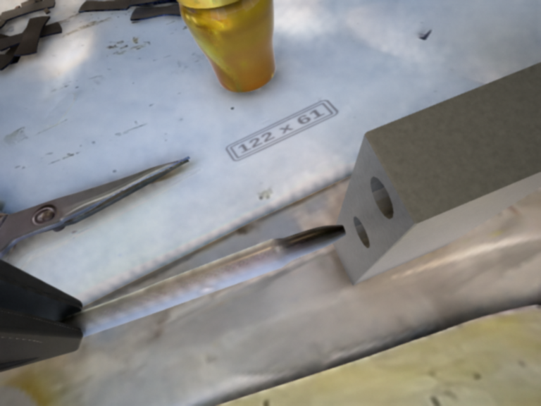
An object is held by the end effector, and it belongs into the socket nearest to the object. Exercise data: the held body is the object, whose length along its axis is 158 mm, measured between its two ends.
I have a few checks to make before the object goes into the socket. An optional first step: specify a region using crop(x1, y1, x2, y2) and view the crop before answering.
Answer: crop(250, 130, 410, 290)
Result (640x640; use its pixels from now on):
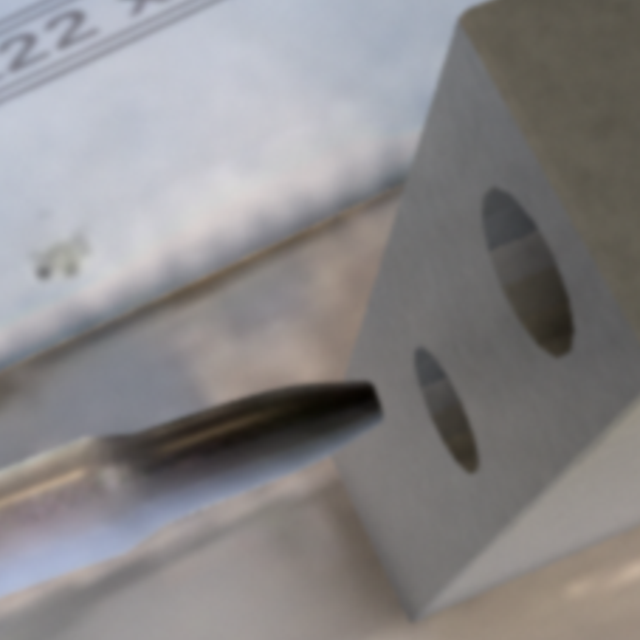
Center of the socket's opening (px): [445, 410]
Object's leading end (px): [379, 400]
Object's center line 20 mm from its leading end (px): [151, 480]
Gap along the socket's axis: 0.41 cm
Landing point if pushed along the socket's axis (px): [424, 381]
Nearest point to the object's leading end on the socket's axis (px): [398, 429]
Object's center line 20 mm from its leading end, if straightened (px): [156, 492]

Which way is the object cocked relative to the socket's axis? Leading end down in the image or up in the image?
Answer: Down

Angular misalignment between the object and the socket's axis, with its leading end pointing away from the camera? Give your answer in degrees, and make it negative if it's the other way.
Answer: -4

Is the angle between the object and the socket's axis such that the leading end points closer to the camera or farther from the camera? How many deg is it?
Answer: 4 degrees closer
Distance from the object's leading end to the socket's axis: 0.36 cm
